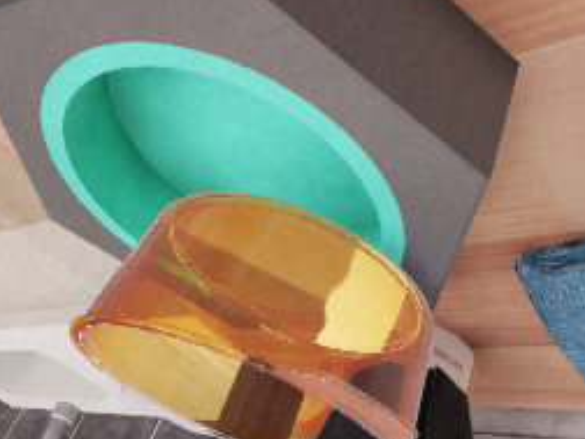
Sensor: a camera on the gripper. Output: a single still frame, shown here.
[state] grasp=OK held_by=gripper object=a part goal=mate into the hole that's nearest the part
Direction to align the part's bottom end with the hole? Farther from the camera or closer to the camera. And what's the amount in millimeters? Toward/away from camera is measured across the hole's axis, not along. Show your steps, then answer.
Leading end at (296, 280), hole at (221, 205)
Gap along the axis ≈ 3.9 mm
Pushed straight in, it lands at (301, 269)
Its miss has a component of 23.5 px farther from the camera
Scale that way ≈ 2.05 px/mm
Offset = 23.5 / 2.05 = 11.5 mm
Final answer: 11.5 mm closer

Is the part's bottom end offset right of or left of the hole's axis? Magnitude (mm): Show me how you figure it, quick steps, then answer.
Leading end at (296, 280), hole at (221, 205)
Gap along the axis ≈ 3.9 mm
Pushed straight in, it lands at (301, 269)
Its miss has a component of 99.2 px right
Scale that way ≈ 3.86 px/mm
Offset = 99.2 / 3.86 = 25.7 mm
Final answer: 25.7 mm right

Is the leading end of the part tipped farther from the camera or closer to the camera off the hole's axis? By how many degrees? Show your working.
Leading end at (296, 280)
30 mm back along its center line: (251, 379)
If it were straight, that would be at (256, 378)
The difference has a component of 4.0 px farther from the camera
At about 1.48 px/mm, that's 4.0 / 1.48 = 2.7 mm
Its tail end leans asin(2.7 / 30) = 5° that way, so its leading end points closer to the camera
Final answer: 5 degrees closer

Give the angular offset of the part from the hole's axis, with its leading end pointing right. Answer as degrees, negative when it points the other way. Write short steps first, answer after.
Leading end at (296, 280)
30 mm back along its center line: (251, 379)
If it were straight, that would be at (256, 378)
The difference has a component of 3.1 px left
At about 4.02 px/mm, that's 3.1 / 4.02 = 0.8 mm
Its tail end leans asin(0.8 / 30) = 2° that way, so its leading end points right
Final answer: 2

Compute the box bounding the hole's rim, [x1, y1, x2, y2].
[62, 66, 380, 301]

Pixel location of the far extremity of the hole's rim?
(198, 278)

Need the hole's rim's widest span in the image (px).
347

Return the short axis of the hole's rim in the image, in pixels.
189

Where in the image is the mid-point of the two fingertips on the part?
(413, 393)

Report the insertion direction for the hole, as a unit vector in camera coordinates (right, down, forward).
[0.31, -0.82, 0.48]

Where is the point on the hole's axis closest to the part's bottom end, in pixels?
(215, 217)
